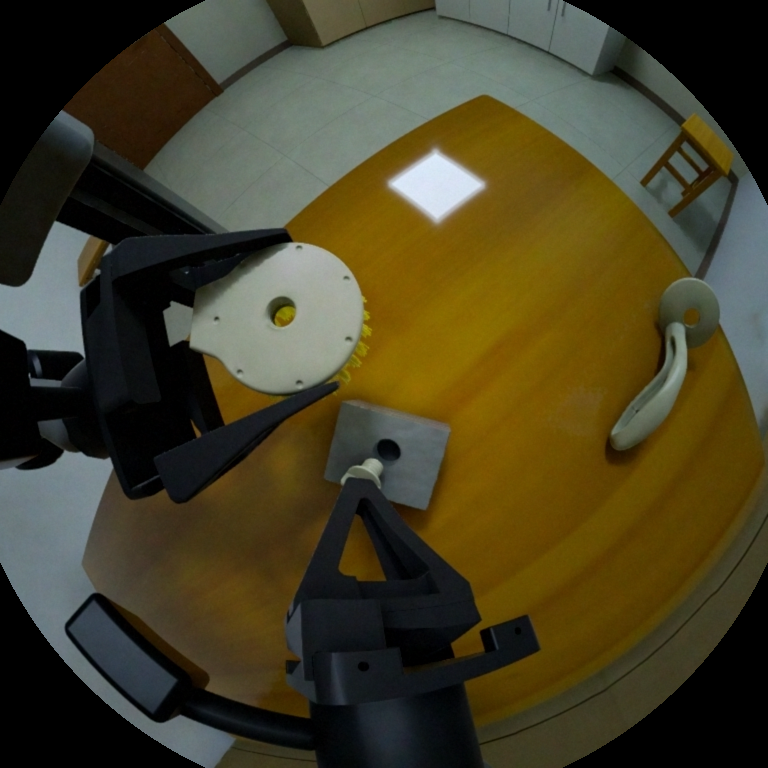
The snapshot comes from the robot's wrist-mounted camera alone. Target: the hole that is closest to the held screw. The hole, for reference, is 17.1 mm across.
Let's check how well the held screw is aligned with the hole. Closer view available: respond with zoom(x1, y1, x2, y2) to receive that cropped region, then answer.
zoom(330, 410, 430, 510)
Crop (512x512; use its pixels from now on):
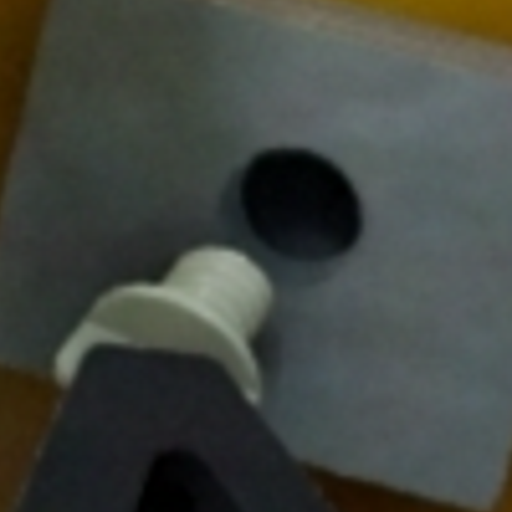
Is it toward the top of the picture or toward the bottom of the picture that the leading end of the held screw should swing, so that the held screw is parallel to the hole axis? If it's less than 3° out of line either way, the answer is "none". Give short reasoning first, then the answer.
Leading end at [227, 283]
10 mm back along its center line: [190, 336]
If it were straight, that would be at [207, 306]
The difference has a component of 33.1 px toward the bottom of the picture
At about 8.84 px/mm, that's 33.1 / 8.84 = 3.7 mm
Its tail end leans asin(3.7 / 10) = 22° that way, so its leading end points toward the top of the picture
=> Down
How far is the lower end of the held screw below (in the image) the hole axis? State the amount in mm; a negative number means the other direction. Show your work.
Leading end at [227, 283], hole at [288, 218]
Gap along the axis ≈ 6.5 mm
Pushed straight in, it lands at [239, 270]
Its miss has a component of 53.6 px toward the bottom of the picture
Scale that way ≈ 8.29 px/mm
Offset = 53.6 / 8.29 = 6.5 mm
=> 6.5
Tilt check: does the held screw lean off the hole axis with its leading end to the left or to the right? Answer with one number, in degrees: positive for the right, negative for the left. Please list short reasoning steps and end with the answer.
Leading end at [227, 283]
10 mm back along its center line: [190, 336]
If it were straight, that would be at [207, 306]
The difference has a component of 19.7 px to the left
At about 9.1 px/mm, that's 19.7 / 9.1 = 2.2 mm
Its tail end leans asin(2.2 / 10) = 13° that way, so its leading end points to the right
=> 13
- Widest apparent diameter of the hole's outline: 147 px
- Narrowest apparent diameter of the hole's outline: 140 px
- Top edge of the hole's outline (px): [288, 146]
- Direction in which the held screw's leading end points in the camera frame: [0.38, -0.35, 0.86]
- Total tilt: 26°
